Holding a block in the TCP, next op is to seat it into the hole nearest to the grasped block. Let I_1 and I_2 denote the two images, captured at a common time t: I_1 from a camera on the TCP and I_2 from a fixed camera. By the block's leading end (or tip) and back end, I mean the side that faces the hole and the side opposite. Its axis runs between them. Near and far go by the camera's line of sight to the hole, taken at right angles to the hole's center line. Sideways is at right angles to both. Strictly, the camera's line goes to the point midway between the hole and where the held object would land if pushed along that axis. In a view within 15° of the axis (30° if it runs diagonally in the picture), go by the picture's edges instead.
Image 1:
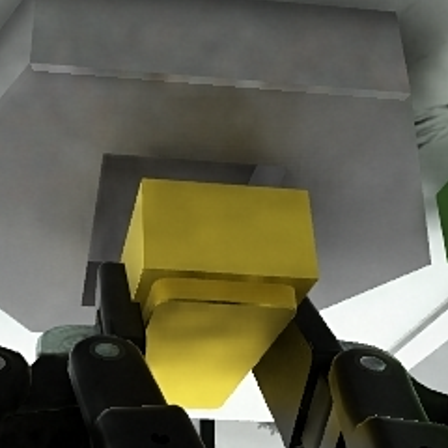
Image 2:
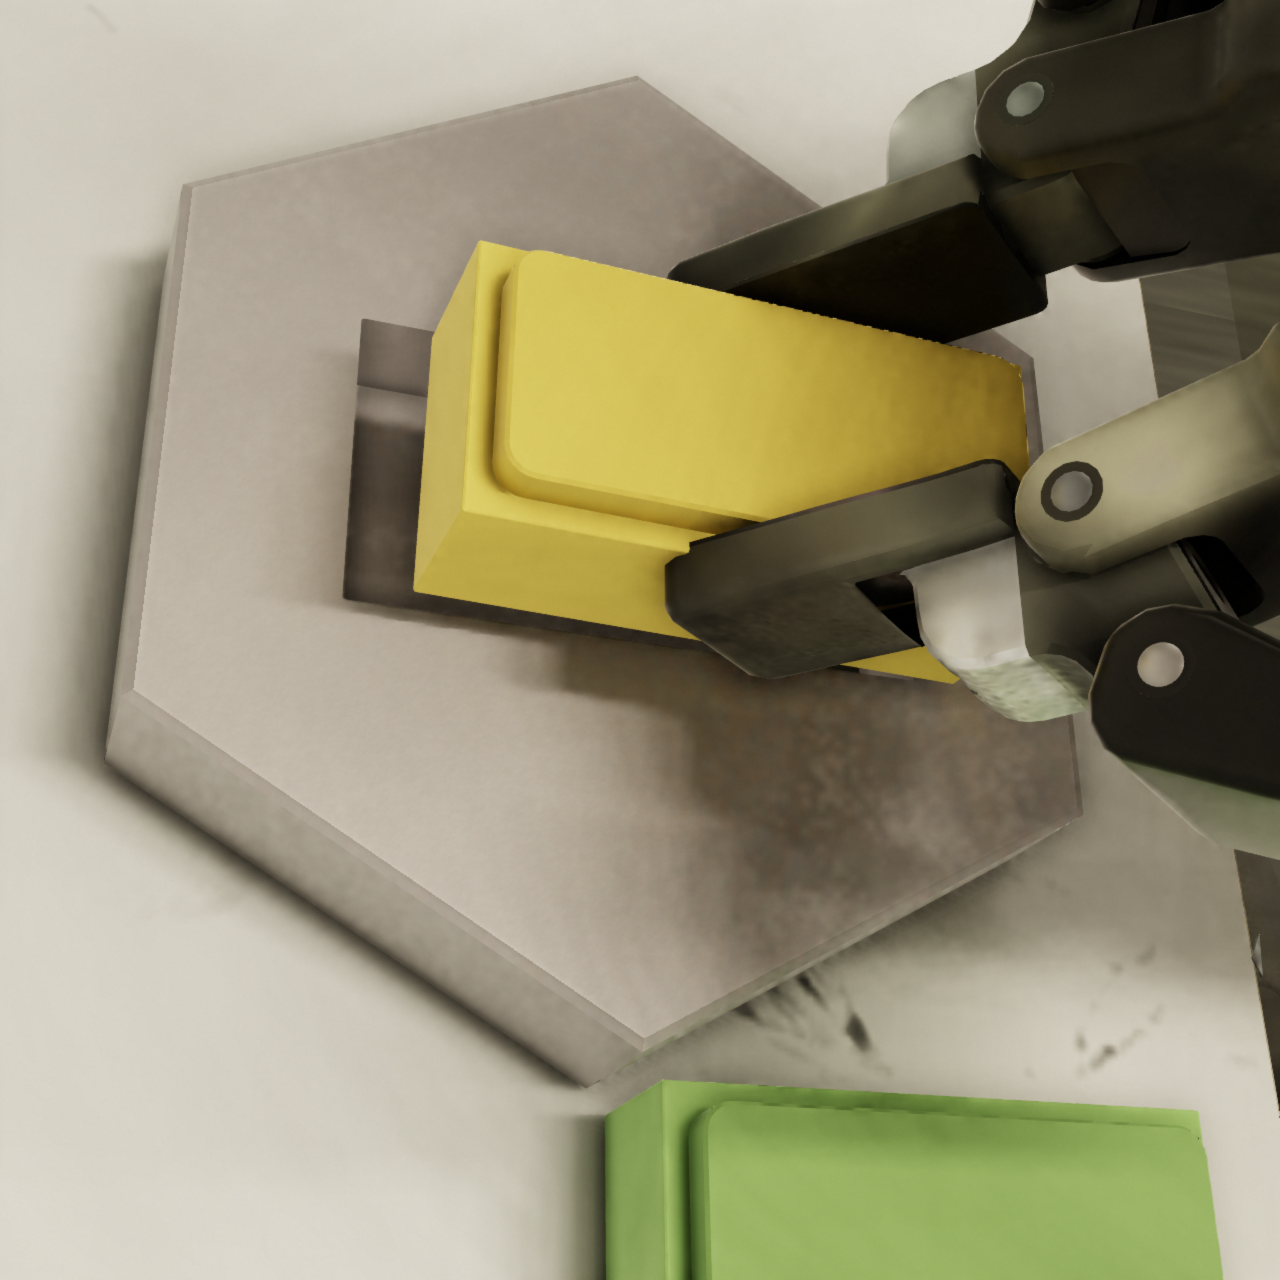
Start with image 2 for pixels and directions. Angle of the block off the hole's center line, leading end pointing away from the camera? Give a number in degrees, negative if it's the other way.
0

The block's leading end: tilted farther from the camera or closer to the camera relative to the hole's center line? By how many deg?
0 deg

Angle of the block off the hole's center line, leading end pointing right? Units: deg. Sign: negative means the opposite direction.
-1

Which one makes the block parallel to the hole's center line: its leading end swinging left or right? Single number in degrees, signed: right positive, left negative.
1

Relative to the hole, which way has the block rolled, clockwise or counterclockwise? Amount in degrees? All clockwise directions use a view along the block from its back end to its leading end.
clockwise, 1 deg

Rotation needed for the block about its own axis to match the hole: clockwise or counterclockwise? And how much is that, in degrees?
counterclockwise, 1 deg

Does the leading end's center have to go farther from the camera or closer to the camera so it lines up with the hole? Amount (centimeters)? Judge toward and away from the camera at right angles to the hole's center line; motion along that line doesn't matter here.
farther, 0.2 cm

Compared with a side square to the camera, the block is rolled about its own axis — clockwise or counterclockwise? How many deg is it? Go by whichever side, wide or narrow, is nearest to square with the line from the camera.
counterclockwise, 34 deg
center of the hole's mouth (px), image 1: (166, 248)
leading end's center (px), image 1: (189, 267)
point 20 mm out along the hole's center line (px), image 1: (167, 325)
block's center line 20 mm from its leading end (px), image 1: (192, 348)
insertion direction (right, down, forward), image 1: [0.03, -0.91, 0.40]
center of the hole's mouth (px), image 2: (641, 501)
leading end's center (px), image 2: (696, 513)
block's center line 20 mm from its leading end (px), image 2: (767, 428)
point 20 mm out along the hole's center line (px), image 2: (702, 416)
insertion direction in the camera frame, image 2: [-0.33, 0.40, 0.85]
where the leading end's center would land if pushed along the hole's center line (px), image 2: (675, 540)
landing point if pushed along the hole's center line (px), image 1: (188, 240)

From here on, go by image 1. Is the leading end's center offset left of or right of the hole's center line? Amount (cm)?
right, 0.5 cm

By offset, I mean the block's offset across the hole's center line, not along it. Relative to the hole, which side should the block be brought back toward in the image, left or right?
Left
